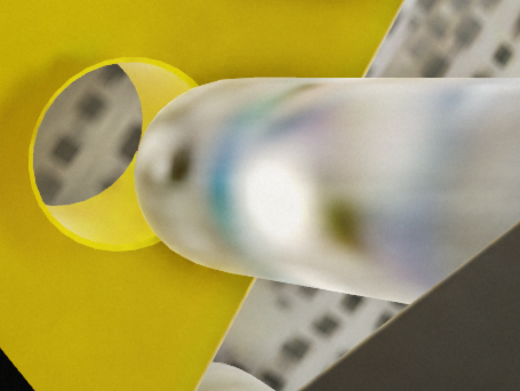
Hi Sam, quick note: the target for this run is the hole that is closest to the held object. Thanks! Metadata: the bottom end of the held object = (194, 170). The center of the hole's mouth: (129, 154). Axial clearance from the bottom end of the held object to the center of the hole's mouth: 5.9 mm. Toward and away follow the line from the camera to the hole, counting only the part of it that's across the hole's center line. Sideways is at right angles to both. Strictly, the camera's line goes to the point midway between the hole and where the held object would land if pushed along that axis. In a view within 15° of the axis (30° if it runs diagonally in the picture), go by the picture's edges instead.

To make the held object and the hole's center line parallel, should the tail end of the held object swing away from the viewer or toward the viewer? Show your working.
Leading end at (194, 170)
30 mm back along its center line: (437, 191)
If it were straight, that would be at (370, 244)
The difference has a component of 44.9 px away from the viewer
At about 12.03 px/mm, that's 44.9 / 12.03 = 3.7 mm
Its tail end leans asin(3.7 / 30) = 7° that way, so its leading end points toward the viewer
Answer: Toward
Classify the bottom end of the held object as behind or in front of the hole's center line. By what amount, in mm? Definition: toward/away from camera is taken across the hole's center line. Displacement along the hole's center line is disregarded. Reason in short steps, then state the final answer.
Leading end at (194, 170), hole at (129, 154)
Gap along the axis ≈ 5.9 mm
Pushed straight in, it lands at (167, 159)
Its miss has a component of 36.5 px away from the viewer
Scale that way ≈ 10.86 px/mm
Offset = 36.5 / 10.86 = 3.4 mm
Answer: 3.4 mm behind
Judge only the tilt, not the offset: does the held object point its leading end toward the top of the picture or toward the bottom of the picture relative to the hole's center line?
Down
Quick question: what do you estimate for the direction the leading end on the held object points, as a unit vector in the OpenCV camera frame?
[-0.75, -0.01, 0.66]
